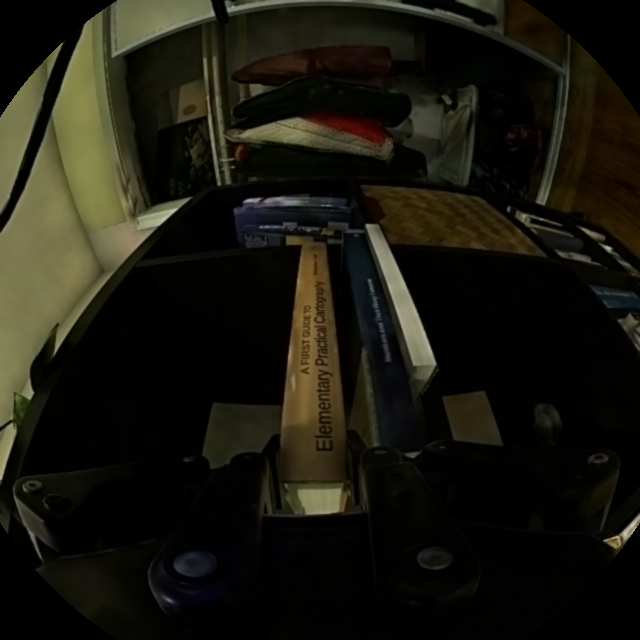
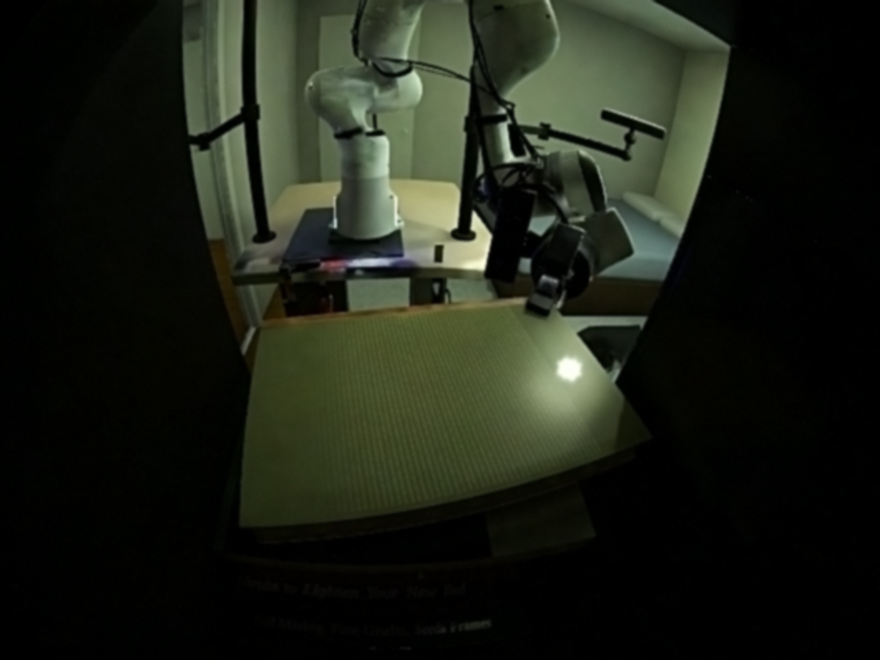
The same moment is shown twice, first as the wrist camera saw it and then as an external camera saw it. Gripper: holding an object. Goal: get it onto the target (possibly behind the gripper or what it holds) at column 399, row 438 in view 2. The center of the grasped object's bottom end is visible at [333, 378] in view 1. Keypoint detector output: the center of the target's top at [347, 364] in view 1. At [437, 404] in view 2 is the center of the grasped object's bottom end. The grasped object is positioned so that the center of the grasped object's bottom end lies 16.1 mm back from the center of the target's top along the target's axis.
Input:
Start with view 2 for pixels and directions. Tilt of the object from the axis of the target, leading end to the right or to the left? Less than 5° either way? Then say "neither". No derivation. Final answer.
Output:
neither
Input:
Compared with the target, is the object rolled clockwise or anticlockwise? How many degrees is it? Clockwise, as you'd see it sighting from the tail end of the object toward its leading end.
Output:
9° anticlockwise
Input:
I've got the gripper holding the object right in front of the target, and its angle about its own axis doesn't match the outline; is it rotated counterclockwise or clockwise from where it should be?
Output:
It's rotated 9° counterclockwise from where it should be.
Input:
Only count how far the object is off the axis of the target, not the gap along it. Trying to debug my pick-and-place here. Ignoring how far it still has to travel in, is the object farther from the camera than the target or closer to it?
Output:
Farther
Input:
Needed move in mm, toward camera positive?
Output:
19 mm
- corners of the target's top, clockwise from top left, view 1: [342, 229], [375, 456], [348, 496], [338, 335]
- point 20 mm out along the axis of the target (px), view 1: [327, 365]
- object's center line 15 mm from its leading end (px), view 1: [316, 379]
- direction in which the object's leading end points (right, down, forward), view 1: [1.00, -0.04, -0.01]
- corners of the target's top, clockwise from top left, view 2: [266, 352], [527, 349], [597, 536], [212, 550]
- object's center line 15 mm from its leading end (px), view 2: [439, 390]
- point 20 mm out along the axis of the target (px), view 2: [399, 421]
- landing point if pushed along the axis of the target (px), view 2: [435, 418]
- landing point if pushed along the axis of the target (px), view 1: [351, 378]
